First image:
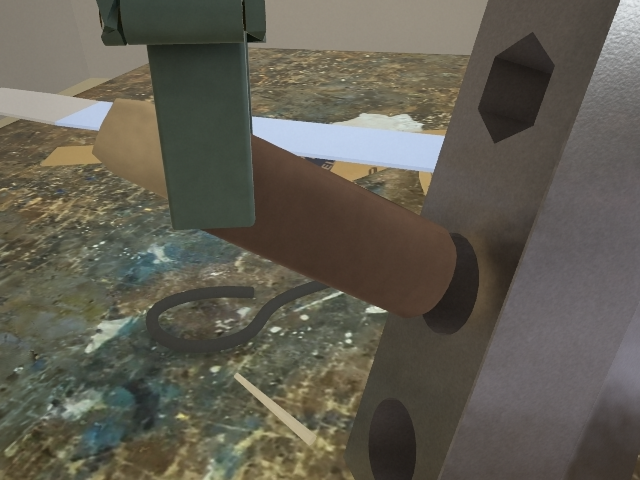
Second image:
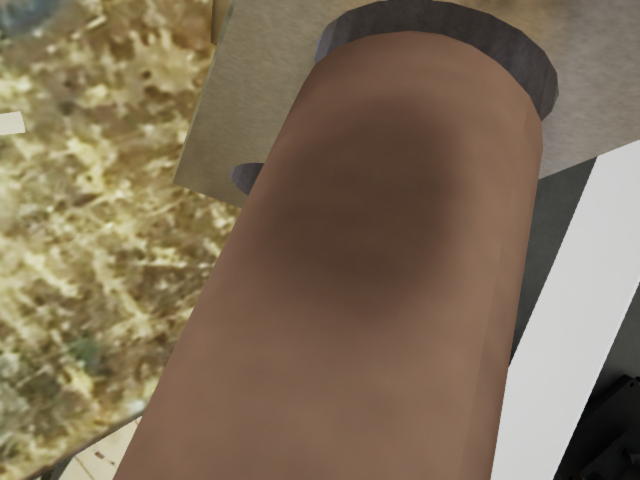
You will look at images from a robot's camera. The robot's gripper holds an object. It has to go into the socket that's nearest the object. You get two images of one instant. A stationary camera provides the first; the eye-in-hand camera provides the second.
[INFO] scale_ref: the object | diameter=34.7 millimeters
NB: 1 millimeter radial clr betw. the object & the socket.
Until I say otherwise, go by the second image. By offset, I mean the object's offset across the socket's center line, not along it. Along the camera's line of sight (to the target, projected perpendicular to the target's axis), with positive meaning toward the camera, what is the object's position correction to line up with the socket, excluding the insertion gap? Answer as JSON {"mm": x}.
{"mm": -2.0}
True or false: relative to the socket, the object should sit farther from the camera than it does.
True
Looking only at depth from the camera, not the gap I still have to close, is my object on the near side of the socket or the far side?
It's on the near side.
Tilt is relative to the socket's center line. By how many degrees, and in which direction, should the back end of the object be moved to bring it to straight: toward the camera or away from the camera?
15°, away from the camera
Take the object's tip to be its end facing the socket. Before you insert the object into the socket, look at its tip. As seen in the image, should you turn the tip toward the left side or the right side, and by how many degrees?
The left side, 2 degrees
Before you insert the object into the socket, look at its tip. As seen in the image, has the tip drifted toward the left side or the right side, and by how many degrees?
The right side, 2 degrees
